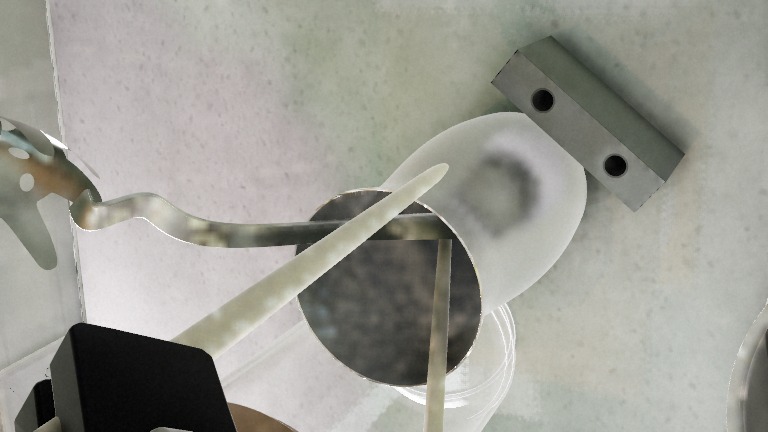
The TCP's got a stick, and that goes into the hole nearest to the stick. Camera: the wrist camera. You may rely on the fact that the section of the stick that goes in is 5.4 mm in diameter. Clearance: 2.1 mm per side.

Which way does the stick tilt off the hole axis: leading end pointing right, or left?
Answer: Left
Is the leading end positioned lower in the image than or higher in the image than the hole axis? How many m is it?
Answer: 0.0033 m lower
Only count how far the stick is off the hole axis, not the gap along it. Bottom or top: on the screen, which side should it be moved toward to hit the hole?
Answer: top
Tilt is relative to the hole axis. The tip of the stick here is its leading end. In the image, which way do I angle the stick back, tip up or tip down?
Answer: Tip up
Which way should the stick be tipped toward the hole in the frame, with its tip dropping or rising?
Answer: rising
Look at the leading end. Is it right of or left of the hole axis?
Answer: Left
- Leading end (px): (445, 166)
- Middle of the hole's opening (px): (542, 100)
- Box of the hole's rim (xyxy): [532, 89, 553, 111]
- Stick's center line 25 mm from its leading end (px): (429, 178)
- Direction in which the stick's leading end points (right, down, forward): [0.28, -0.21, 0.94]
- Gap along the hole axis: 0.1116 m
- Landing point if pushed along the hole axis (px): (539, 107)
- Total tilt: 11.4 degrees
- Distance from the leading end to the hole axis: 0.0036 m
